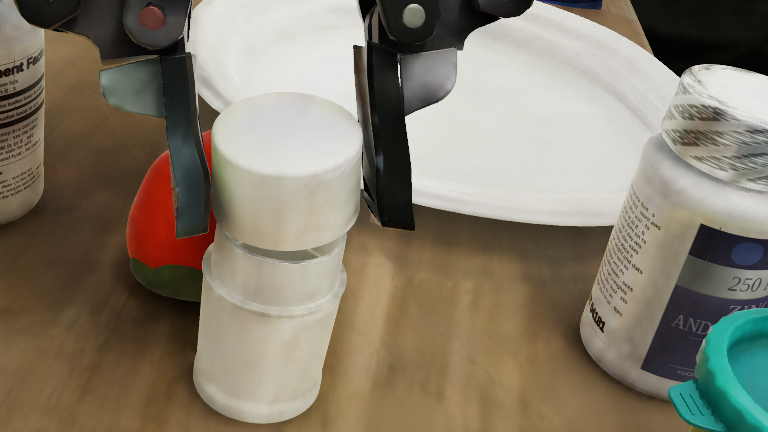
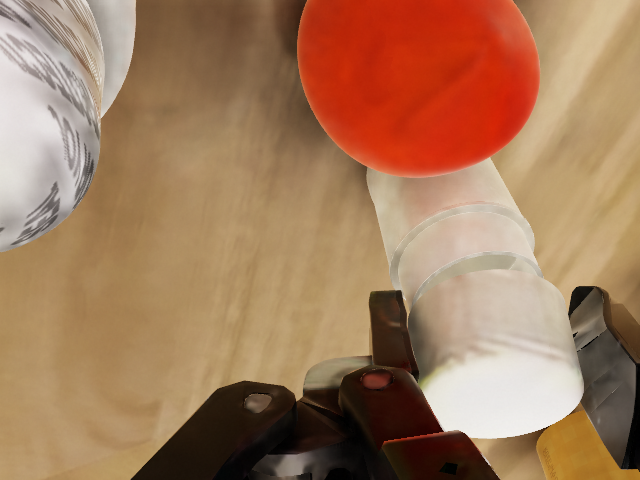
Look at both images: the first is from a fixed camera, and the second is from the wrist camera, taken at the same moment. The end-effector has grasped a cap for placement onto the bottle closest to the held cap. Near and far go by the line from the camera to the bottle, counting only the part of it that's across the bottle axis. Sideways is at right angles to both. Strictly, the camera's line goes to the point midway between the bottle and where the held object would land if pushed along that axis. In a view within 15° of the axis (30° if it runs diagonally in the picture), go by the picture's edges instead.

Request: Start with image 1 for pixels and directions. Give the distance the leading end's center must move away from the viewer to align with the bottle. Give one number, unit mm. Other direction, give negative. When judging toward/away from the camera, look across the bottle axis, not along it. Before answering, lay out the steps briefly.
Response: Image 1: leading end at (286, 203), bottle at (282, 224)
Image 2: leading end at (485, 318), bottle at (477, 301)
Let g be the gap along the axis, d the offset away from image 1's camera, and s the offset to the right in image 1
s ≈ 0.1 mm
In image 1 it looks 4.7 mm out along the axis: 0.84 g + 0.54 d = 4.7
In image 2 it looks 4.0 mm out along the axis: 0.78 g - 0.53 d + 0.32 s = 4.0
Solving: g = 5.3 mm, d = 0.4 mm
Answer: -0.4
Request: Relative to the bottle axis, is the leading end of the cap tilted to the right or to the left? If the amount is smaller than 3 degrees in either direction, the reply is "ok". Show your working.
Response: Leading end at (286, 203)
20 mm back along its center line: (287, 127)
If it were straight, that would be at (298, 124)
The difference has a component of 10.5 px to the left
At about 4.76 px/mm, that's 10.5 / 4.76 = 2.2 mm
Its tail end leans asin(2.2 / 20) = 6° that way, so its leading end points to the right
Answer: Right
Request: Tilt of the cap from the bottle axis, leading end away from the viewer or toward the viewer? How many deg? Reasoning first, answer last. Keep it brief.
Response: If it were straight, the cap would be seen about 59° from end-on
It's seen about 53° from end-on
Its tail end leans 59 - 53 = 6° toward the viewer, so its leading end points away from the viewer
Answer: Away, 6 degrees
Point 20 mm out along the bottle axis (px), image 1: (294, 146)
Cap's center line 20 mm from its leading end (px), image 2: (500, 403)
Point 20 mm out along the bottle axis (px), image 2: (505, 376)
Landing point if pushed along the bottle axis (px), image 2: (478, 299)
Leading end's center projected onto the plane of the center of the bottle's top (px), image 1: (283, 223)
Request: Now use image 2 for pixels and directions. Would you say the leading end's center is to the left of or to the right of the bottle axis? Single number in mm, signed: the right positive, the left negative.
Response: 0.3
